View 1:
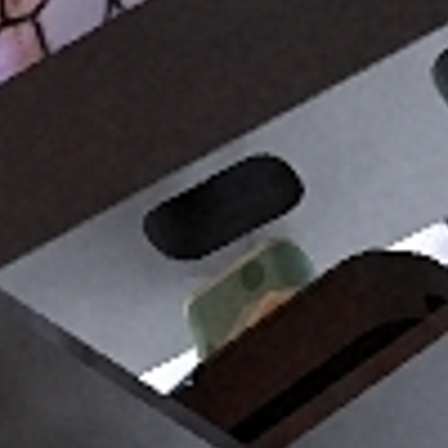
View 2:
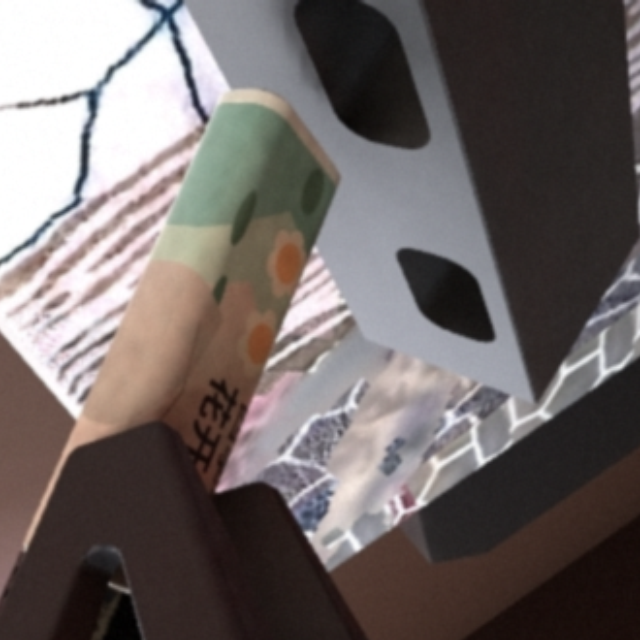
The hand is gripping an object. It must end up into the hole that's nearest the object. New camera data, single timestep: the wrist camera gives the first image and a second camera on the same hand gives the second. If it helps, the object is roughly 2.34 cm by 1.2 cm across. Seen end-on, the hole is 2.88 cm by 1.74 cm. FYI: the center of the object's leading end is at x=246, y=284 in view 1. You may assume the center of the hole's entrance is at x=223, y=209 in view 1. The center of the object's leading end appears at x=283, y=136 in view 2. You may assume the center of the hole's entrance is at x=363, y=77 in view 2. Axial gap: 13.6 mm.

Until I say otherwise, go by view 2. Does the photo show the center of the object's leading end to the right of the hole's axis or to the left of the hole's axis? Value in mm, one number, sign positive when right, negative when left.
-4.4
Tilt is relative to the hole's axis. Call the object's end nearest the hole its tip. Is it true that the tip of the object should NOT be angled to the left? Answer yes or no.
yes
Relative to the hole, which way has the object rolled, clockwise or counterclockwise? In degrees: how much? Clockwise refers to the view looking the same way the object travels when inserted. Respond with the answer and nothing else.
4° counterclockwise
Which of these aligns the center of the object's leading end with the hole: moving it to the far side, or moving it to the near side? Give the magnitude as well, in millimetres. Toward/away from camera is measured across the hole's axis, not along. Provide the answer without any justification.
2.3 mm to the near side
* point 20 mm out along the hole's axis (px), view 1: x=247, y=295
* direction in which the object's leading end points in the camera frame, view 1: [-0.24, -0.51, 0.83]
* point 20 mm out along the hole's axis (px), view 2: x=288, y=183
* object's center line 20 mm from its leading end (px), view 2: x=232, y=258
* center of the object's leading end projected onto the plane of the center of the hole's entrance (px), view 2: x=334, y=66
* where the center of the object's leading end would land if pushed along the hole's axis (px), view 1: x=230, y=226
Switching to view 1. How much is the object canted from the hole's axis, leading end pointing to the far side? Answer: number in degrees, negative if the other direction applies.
+12
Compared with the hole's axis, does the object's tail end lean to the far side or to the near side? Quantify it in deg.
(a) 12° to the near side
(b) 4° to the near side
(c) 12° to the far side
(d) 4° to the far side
a
